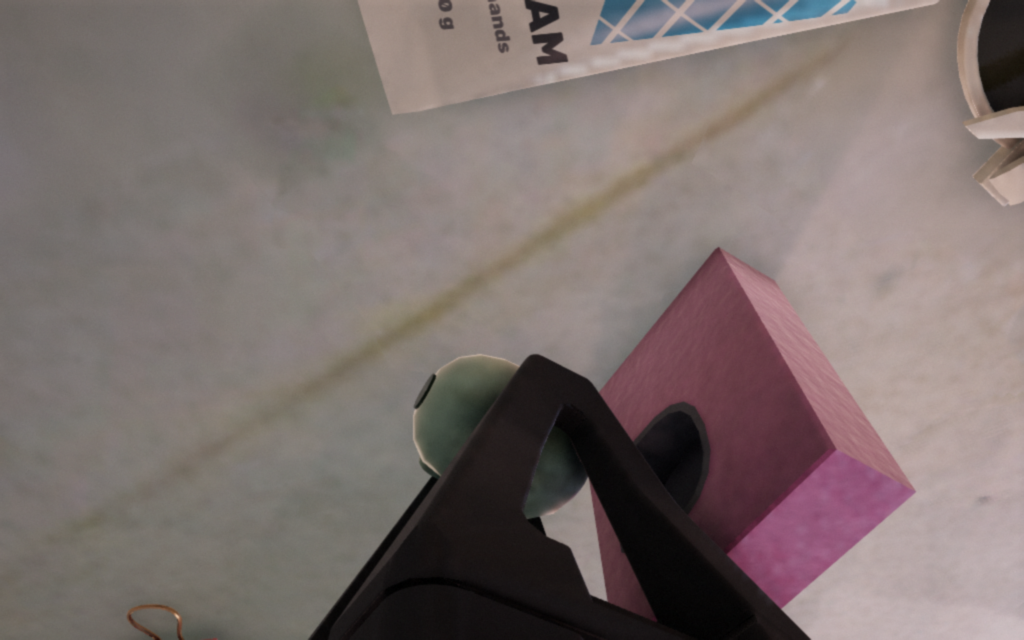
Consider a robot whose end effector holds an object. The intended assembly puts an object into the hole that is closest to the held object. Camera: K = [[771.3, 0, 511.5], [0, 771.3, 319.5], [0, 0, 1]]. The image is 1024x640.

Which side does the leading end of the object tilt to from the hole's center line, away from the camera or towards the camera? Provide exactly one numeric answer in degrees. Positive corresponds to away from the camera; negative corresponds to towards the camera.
-6
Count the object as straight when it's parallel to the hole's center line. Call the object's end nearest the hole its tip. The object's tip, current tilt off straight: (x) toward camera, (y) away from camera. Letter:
x
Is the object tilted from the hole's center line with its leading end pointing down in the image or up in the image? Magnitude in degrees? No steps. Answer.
Down, 4°
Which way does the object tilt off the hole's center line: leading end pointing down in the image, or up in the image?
Down
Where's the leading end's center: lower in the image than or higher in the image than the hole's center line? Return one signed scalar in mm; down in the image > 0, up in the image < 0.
+7.0
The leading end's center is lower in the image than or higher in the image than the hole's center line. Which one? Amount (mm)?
Lower, 7.0 mm
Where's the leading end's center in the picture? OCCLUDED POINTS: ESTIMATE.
[580, 479]
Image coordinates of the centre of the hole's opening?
[656, 476]
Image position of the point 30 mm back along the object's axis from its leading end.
[450, 406]
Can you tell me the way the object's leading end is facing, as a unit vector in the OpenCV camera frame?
[0.85, 0.51, 0.16]
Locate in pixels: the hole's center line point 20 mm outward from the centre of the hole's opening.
[575, 438]
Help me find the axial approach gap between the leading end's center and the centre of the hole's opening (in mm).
15.1 mm
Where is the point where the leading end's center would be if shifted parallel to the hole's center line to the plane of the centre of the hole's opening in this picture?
[641, 507]
